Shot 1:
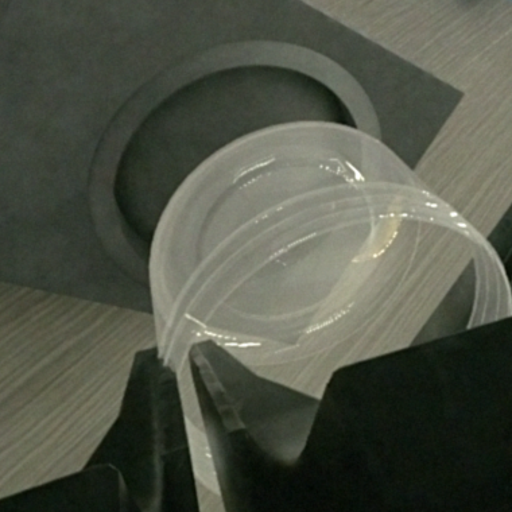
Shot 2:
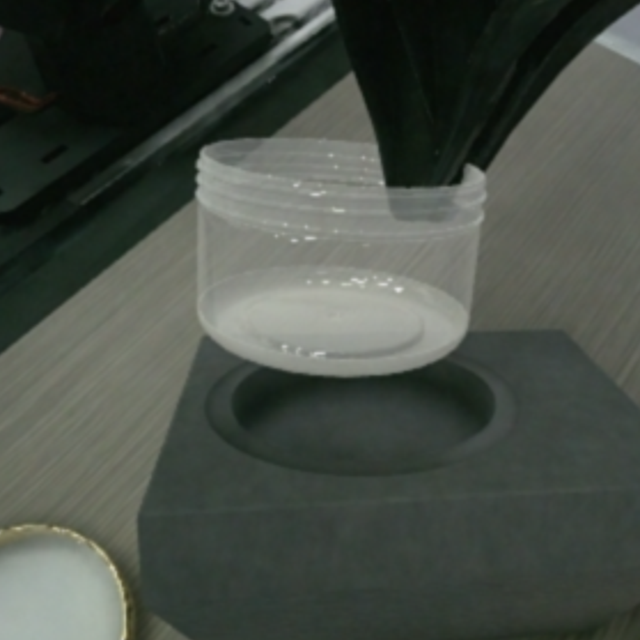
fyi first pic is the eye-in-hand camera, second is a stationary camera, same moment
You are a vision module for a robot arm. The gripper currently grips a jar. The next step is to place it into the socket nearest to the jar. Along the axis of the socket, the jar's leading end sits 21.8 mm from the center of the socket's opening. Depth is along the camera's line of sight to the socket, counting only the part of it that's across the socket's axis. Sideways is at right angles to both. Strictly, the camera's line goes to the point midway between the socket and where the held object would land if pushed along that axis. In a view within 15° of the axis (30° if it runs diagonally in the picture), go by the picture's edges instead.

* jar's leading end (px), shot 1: [287, 238]
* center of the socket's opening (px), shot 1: [246, 183]
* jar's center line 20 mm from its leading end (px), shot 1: [308, 281]
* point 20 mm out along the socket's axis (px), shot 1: [262, 219]
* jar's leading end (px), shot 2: [335, 327]
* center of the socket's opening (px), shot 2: [365, 394]
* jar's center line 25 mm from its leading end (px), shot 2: [340, 249]
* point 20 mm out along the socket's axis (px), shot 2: [367, 334]
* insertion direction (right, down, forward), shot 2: [-0.05, 0.96, 0.27]
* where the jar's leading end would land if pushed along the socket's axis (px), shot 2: [334, 392]
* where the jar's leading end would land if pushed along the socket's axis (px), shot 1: [266, 198]
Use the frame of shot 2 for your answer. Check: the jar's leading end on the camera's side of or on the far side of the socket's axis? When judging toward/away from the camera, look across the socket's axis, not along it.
far side
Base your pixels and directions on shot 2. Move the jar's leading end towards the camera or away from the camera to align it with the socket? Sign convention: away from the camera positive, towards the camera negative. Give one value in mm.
-1.7
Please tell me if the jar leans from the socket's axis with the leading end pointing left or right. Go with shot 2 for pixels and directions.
left
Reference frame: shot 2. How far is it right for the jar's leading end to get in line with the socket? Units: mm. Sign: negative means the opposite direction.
9.9
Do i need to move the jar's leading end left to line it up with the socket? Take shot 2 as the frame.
no
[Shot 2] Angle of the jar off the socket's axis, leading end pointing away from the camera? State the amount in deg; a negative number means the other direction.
2
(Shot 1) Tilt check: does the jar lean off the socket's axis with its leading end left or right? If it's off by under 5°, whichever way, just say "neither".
neither
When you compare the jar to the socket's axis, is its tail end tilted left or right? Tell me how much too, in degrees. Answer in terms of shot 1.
0°
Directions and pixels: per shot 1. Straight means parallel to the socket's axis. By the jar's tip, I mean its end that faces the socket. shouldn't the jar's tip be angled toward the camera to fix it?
yes
